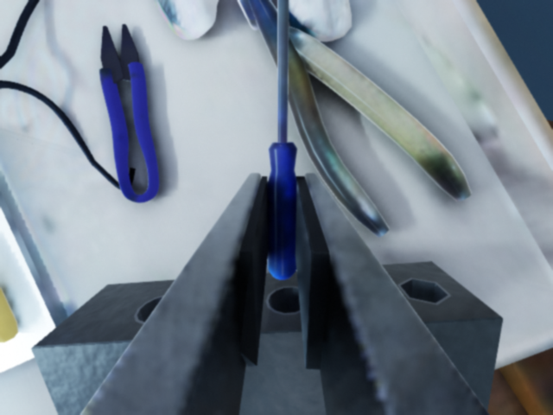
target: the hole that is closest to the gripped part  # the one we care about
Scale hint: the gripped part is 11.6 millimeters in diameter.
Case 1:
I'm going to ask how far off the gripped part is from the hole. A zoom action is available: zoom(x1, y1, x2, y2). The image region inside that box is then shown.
zoom(180, 190, 360, 370)
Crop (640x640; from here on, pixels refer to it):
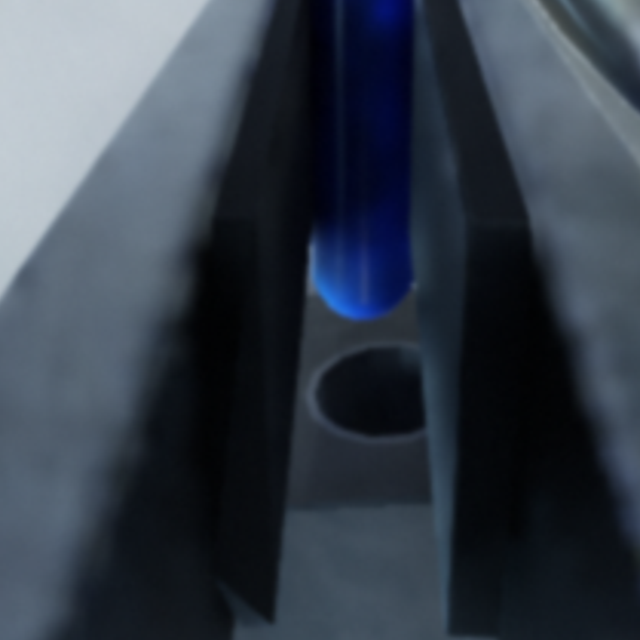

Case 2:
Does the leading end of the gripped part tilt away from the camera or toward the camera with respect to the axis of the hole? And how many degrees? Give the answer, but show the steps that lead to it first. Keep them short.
If it were straight, the gripped part would be seen about 60° from end-on
It's seen about 56° from end-on
Its rear end leans 60 - 56 = 4° toward the camera, so its leading end points away from the camera
Final answer: away, 4 degrees

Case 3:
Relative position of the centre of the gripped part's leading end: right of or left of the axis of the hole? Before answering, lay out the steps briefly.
Leading end at (363, 297), hole at (387, 387)
Gap along the axis ≈ 11.9 mm
Pushed straight in, it lands at (371, 391)
Its miss has a component of 15.7 px left
Scale that way ≈ 8.74 px/mm
Offset = 15.7 / 8.74 = 1.8 mm
Final answer: left

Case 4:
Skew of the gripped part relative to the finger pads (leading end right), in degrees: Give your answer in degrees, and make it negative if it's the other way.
0

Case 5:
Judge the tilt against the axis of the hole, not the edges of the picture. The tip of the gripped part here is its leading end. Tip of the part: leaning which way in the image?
Left

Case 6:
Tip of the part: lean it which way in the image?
Right

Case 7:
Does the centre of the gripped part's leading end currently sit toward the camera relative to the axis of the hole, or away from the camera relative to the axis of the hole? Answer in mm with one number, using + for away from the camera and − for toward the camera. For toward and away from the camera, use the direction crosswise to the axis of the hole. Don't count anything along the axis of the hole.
-0.5

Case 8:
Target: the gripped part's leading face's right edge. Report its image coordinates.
(407, 297)

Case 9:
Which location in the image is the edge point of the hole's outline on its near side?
(392, 436)

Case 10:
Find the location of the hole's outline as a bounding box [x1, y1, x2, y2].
[314, 346, 460, 436]

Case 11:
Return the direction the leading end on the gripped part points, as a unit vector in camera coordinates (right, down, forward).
[0.00, 0.94, 0.33]

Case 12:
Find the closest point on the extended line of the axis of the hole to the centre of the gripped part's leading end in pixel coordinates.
(379, 294)

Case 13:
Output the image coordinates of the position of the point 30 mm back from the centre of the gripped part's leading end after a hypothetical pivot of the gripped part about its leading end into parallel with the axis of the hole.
(339, 33)

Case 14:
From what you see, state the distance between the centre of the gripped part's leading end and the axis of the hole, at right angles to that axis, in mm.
1.9 mm
